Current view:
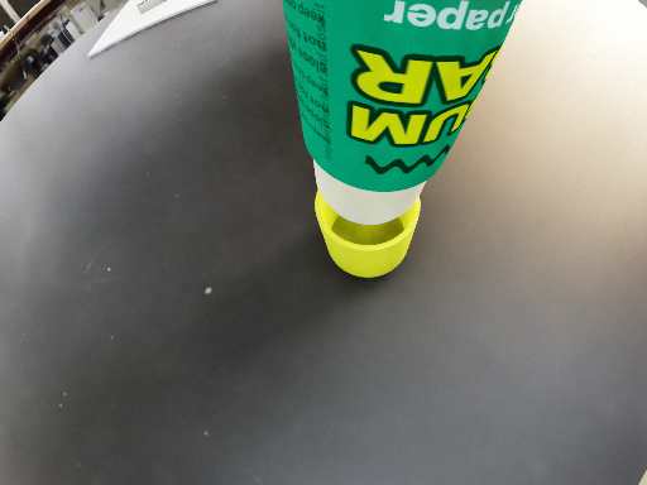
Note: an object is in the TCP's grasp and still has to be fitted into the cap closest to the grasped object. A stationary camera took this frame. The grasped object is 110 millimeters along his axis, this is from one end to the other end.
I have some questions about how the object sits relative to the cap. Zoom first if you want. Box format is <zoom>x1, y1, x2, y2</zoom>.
<zoom>150, 0, 520, 370</zoom>
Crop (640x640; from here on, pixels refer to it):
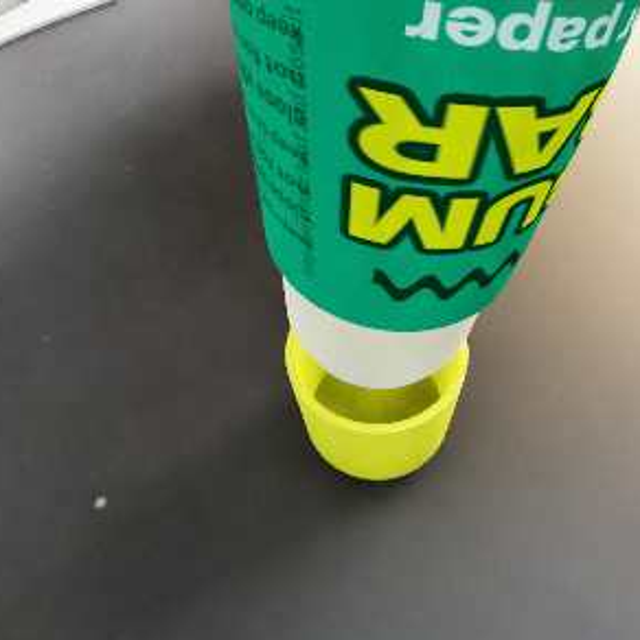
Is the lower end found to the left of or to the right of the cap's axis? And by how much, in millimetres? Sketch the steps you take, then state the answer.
Lower end at (377, 315), cap at (376, 347)
Gap along the axis ≈ 8.6 mm
Pushed straight in, it lands at (377, 343)
Its miss has a component of 0.8 px right
Scale that way ≈ 6.0 px/mm
Offset = 0.8 / 6.0 = 0.1 mm
=> right, 0.1 mm
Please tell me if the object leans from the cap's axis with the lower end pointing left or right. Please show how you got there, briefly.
Lower end at (377, 315)
50 mm back along its center line: (424, 23)
If it were straight, that would be at (363, 1)
The difference has a component of 57.3 px right
At about 12.34 px/mm, that's 57.3 / 12.34 = 4.6 mm
Its rear end leans asin(4.6 / 50) = 5° that way, so its lower end points left
=> left
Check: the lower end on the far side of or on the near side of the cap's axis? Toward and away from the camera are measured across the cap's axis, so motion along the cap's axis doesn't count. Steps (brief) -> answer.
Lower end at (377, 315), cap at (376, 347)
Gap along the axis ≈ 8.6 mm
Pushed straight in, it lands at (377, 343)
Its miss has a component of 3.5 px to the far side
Scale that way ≈ 5.18 px/mm
Offset = 3.5 / 5.18 = 0.7 mm
=> far side
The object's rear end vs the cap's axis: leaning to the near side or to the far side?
near side
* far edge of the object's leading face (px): (376, 249)
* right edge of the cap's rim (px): (459, 347)
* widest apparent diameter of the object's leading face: 161 px
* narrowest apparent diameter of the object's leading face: 139 px
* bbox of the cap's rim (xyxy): [295, 281, 458, 423]
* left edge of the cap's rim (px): (293, 347)
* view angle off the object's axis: 29°
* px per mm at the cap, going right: 6.0
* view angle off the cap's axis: 30°
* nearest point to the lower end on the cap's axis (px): (376, 319)
